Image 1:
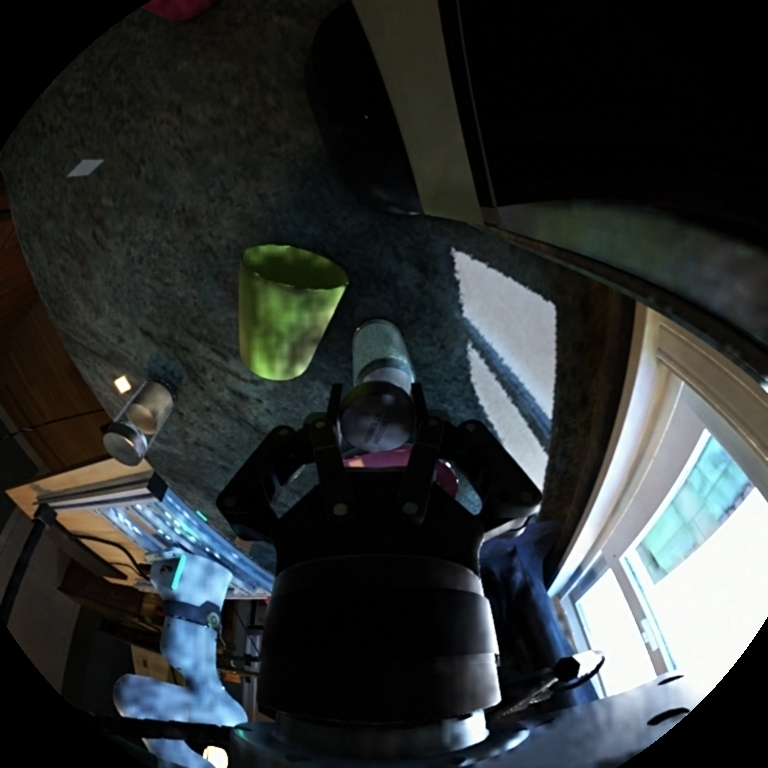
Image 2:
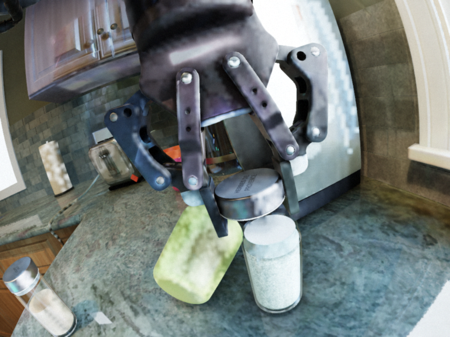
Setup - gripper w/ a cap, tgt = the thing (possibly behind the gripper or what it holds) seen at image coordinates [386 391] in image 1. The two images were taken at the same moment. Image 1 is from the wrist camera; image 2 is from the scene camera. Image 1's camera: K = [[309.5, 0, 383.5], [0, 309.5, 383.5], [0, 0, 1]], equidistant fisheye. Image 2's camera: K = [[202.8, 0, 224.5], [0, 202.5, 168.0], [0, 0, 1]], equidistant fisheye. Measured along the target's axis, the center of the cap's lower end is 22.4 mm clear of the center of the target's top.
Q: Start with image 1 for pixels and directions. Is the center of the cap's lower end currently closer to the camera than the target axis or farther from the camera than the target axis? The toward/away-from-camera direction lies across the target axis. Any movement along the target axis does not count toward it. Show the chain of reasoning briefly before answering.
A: Image 1: leading end at (376, 410), target at (386, 391)
Image 2: leading end at (251, 201), target at (269, 227)
Let g be the gap along the axis, d the offset away from image 1's camera, and s the offset to the right in image 1
s ≈ -8.2 mm
In image 1 it looks 10.3 mm out along the axis: 0.57 g + 0.82 d + 0.03 s = 10.3
In image 2 it looks 18.8 mm out along the axis: 0.82 g - 0.56 d + 0.13 s = 18.8
Solving: g = 22.4 mm, d = -2.7 mm
=> Closer
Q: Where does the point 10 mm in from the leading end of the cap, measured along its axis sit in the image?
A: (377, 421)
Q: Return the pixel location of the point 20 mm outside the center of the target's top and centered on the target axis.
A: (390, 410)
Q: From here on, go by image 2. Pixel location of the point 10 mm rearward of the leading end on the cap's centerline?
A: (248, 187)
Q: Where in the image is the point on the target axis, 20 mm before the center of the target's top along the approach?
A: (265, 202)
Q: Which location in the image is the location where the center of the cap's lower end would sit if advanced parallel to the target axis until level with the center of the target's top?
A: (257, 228)
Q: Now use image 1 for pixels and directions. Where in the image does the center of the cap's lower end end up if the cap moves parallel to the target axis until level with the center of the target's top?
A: (374, 390)
